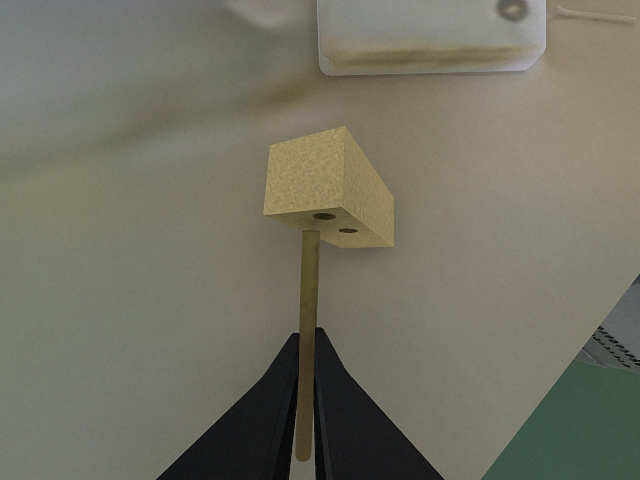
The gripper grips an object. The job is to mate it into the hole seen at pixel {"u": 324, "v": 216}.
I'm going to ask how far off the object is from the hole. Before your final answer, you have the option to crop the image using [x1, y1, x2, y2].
[230, 200, 370, 340]
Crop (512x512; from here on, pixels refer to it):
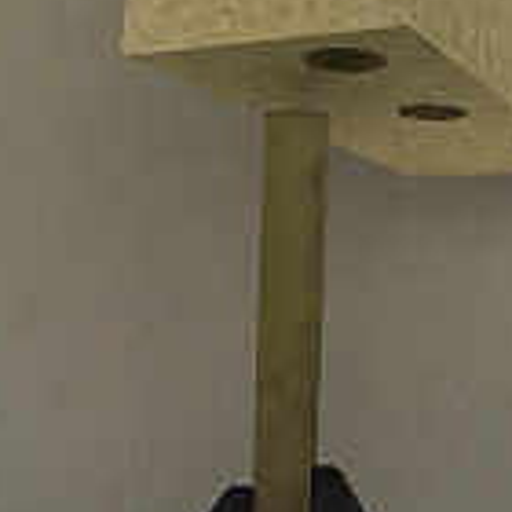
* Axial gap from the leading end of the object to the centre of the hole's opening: 3.4 mm
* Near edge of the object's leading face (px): (296, 116)
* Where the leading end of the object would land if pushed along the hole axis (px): (299, 81)
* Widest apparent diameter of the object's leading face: 68 px
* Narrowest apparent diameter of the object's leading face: 7 px
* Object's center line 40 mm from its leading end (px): (284, 477)

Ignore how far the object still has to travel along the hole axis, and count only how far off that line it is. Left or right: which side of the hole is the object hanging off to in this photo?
left

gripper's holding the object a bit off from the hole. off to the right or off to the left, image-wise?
to the left

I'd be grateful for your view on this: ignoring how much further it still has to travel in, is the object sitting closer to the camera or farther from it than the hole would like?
farther

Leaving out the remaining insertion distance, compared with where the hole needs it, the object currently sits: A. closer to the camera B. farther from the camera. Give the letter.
B
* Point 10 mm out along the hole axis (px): (339, 164)
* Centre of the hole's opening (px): (345, 60)

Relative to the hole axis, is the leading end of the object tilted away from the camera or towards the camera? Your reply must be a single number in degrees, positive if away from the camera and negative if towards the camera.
-19.1

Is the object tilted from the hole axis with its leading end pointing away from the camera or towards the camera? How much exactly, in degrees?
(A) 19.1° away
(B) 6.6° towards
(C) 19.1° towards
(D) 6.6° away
C
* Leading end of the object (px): (297, 113)
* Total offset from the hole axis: 9.7 mm
